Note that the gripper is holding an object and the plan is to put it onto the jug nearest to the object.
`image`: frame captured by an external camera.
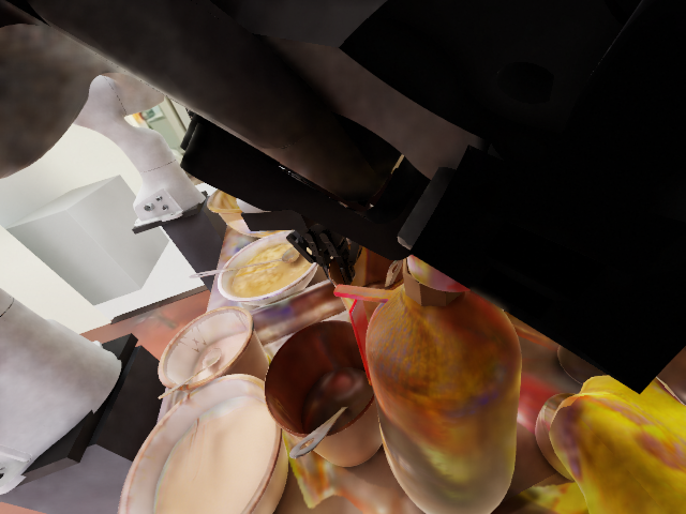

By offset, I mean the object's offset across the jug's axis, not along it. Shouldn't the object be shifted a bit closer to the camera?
No
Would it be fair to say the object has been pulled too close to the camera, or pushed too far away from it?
pulled
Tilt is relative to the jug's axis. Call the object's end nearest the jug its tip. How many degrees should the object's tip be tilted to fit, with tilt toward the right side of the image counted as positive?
2.1°
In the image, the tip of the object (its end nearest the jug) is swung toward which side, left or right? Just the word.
left
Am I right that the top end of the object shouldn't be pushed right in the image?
Yes
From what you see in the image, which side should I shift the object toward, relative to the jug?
The left
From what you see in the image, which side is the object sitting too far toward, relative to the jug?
The right
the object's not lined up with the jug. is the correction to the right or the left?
to the left
